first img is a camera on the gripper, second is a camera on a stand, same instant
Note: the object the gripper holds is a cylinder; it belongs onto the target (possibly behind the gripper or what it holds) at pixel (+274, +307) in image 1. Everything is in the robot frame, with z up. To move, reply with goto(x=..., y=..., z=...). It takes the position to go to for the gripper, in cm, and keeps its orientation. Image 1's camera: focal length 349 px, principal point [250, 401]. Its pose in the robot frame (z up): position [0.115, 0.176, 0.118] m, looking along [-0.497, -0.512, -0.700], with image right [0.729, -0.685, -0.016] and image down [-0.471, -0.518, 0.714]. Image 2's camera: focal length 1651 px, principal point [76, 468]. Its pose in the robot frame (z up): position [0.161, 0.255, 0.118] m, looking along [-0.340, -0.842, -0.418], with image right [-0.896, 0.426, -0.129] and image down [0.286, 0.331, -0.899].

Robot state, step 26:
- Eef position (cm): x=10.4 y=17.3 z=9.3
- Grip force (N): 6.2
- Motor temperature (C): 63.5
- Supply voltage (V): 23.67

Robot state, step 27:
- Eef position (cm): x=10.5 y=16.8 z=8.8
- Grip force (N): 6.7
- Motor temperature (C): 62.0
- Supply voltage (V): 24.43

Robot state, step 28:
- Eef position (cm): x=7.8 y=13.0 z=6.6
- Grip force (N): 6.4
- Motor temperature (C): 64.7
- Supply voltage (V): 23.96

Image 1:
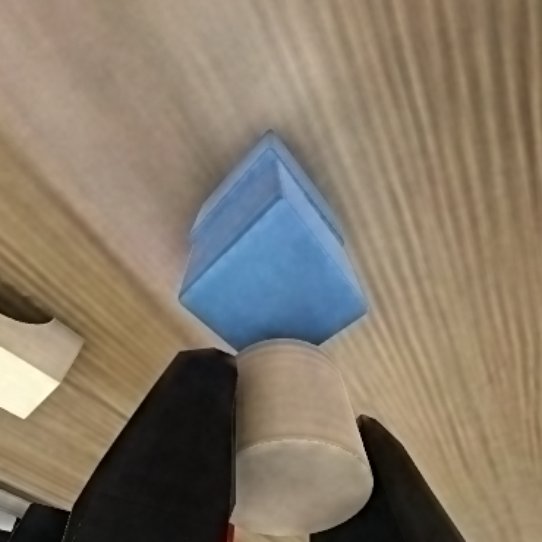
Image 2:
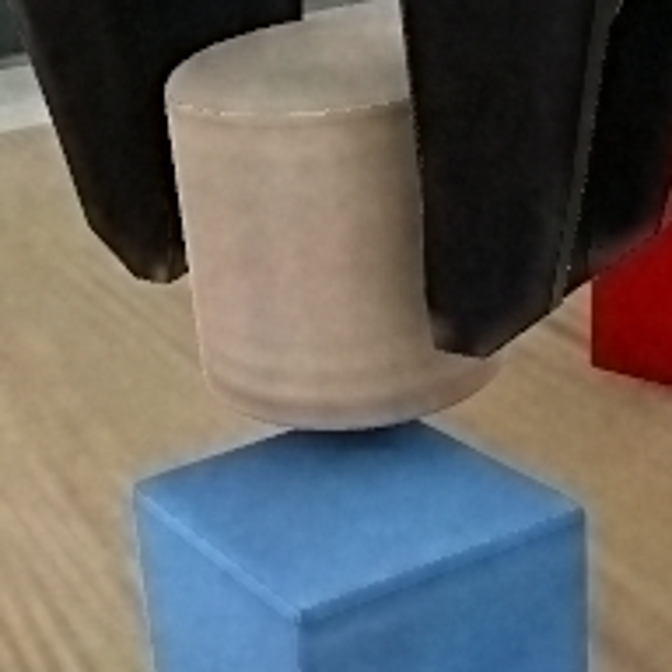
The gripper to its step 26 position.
goto(x=10.4, y=17.3, z=9.3)
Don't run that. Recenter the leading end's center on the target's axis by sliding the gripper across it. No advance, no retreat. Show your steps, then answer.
Now at x=7.8 y=13.0 z=6.6
Move by x=1.2 y=1.6 z=0.0
x: 7.8 + 1.2 = 9.0
y: 13.0 + 1.6 = 14.6
z: 6.6 + 0.0 = 6.6
=> goto(x=9.0, y=14.6, z=6.6)
